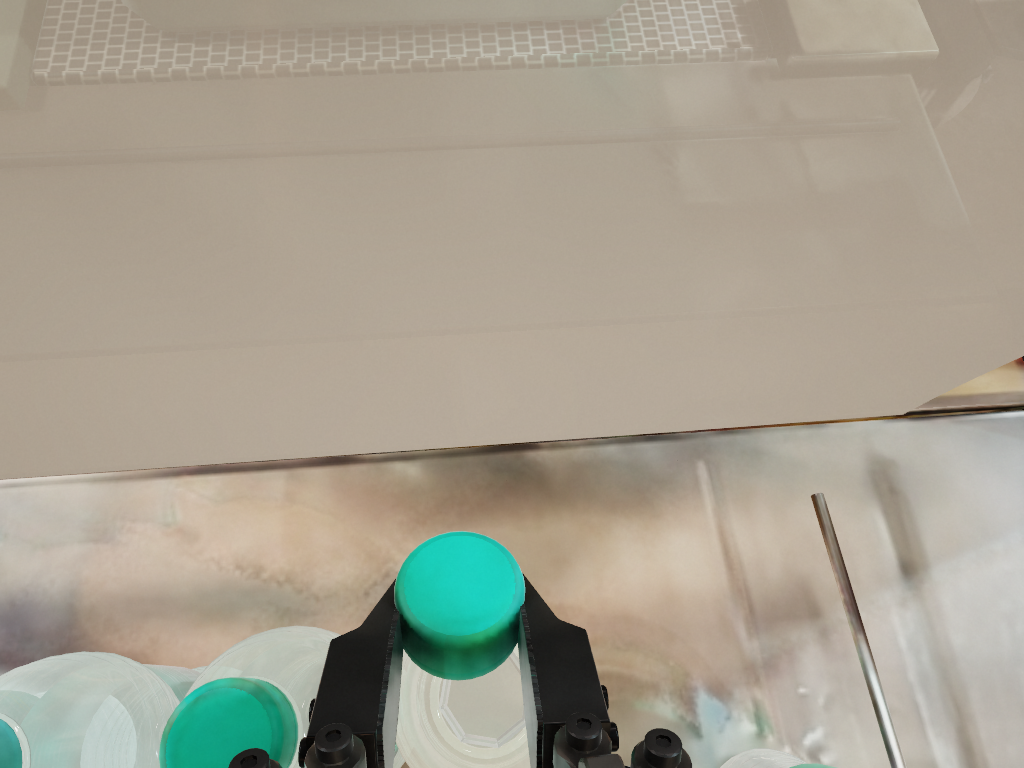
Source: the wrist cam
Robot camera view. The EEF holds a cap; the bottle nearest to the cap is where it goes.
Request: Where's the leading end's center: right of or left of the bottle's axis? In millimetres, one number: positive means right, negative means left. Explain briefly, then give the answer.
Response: Leading end at (460, 619), bottle at (487, 695)
Gap along the axis ≈ 16.0 mm
Pushed straight on, it lands at (461, 625)
Its miss has a component of 26.8 px left
Scale that way ≈ 3.78 px/mm
Offset = 26.8 / 3.78 = 7.1 mm
So: -7.1

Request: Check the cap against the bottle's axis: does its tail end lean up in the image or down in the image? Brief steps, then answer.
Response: Leading end at (460, 619)
10 mm back along its center line: (460, 599)
If it were straight, that would be at (458, 615)
The difference has a component of 16.3 px up in the image
At about 4.38 px/mm, that's 16.3 / 4.38 = 3.7 mm
Its tail end leans asin(3.7 / 10) = 22° that way, so its leading end points down in the image
So: up

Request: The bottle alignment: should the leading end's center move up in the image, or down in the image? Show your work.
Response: Leading end at (460, 619), bottle at (487, 695)
Gap along the axis ≈ 16.0 mm
Pushed straight on, it lands at (461, 625)
Its miss has a component of 69.9 px up in the image
Scale that way ≈ 4.04 px/mm
Offset = 69.9 / 4.04 = 17.3 mm
So: down

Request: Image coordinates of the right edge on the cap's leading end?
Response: (521, 620)

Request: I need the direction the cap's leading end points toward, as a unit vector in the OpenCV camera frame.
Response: [-0.05, 0.71, 0.71]

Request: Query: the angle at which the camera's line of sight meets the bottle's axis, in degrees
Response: 0°

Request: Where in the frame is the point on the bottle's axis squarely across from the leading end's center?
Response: (487, 695)
